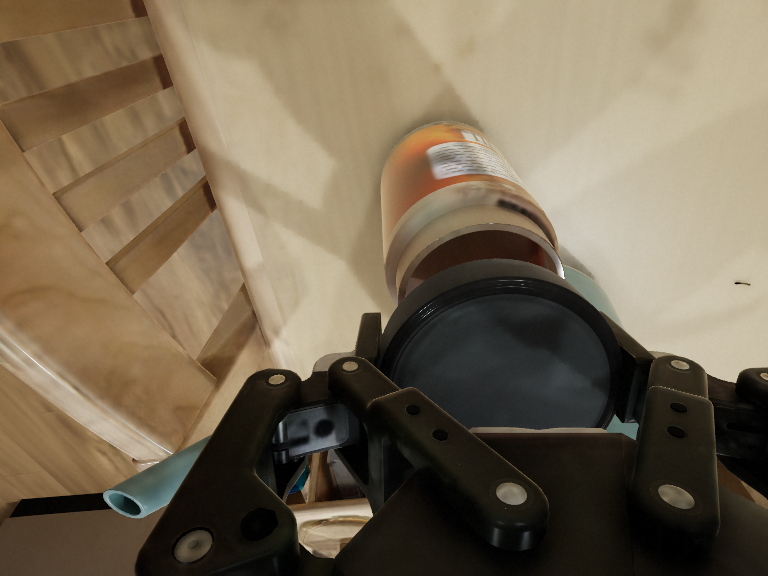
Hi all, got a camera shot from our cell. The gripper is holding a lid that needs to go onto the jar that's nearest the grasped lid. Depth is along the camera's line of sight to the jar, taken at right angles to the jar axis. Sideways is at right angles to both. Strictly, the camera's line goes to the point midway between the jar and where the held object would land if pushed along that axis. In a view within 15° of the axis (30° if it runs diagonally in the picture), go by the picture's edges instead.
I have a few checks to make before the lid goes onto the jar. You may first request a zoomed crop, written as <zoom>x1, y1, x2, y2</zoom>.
<zoom>320, 120, 690, 490</zoom>
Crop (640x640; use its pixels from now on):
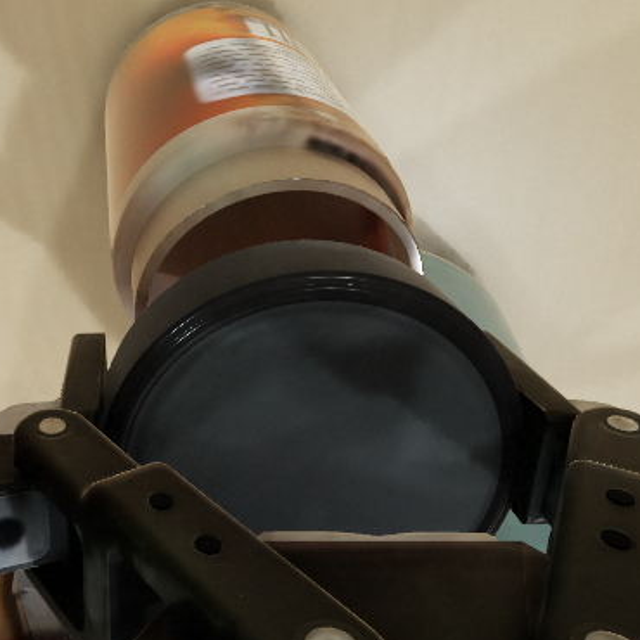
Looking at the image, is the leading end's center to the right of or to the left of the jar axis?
Left
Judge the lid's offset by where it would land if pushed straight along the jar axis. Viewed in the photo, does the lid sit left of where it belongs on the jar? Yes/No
Yes
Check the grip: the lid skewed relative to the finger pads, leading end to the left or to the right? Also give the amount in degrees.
0°
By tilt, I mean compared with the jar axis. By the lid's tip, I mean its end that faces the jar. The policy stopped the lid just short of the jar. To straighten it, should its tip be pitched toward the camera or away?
Its tip should be pitched toward the camera.
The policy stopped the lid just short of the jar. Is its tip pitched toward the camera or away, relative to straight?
Its tip is pitched away from the camera.
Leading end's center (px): [290, 422]
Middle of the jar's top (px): [278, 308]
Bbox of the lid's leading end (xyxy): [99, 238, 484, 576]
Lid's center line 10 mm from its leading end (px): [301, 450]
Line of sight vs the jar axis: 39°
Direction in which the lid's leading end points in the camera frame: [0.01, -0.35, 0.94]
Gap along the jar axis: 34.5 mm
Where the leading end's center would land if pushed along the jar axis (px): [257, 315]
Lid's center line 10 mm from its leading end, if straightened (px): [302, 461]
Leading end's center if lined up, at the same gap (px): [314, 414]
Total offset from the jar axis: 4.9 mm
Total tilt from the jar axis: 15°
